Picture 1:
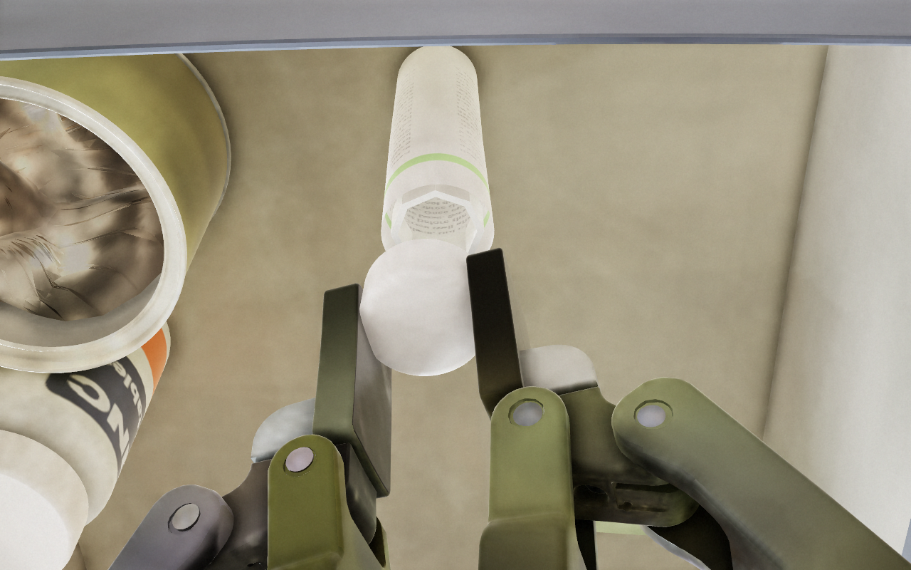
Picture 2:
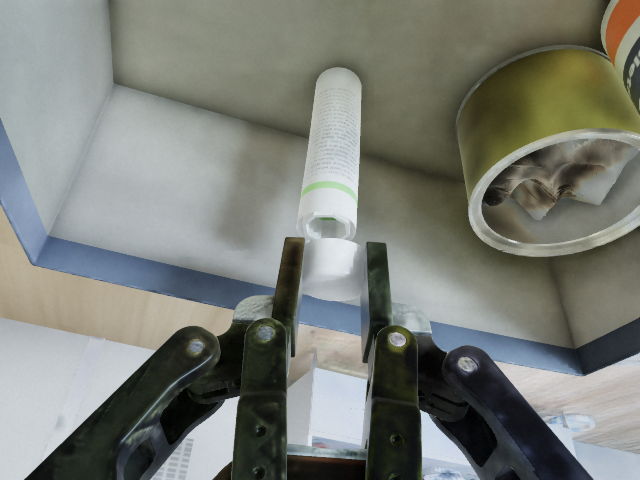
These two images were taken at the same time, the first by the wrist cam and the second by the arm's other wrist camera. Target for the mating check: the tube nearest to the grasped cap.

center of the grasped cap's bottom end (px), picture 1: (425, 292)
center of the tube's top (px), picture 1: (437, 232)
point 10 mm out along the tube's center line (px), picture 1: (437, 256)
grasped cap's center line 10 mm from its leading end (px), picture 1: (424, 316)
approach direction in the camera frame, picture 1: [-0.01, -0.52, 0.85]
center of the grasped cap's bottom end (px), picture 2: (334, 254)
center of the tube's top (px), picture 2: (326, 229)
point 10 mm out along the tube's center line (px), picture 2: (324, 250)
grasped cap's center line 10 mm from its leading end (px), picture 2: (332, 278)
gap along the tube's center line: 15.0 mm
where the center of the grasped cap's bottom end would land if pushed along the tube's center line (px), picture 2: (336, 223)
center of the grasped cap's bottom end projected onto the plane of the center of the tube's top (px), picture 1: (427, 255)
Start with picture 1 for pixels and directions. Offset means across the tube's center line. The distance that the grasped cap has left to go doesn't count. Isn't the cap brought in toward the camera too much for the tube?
No
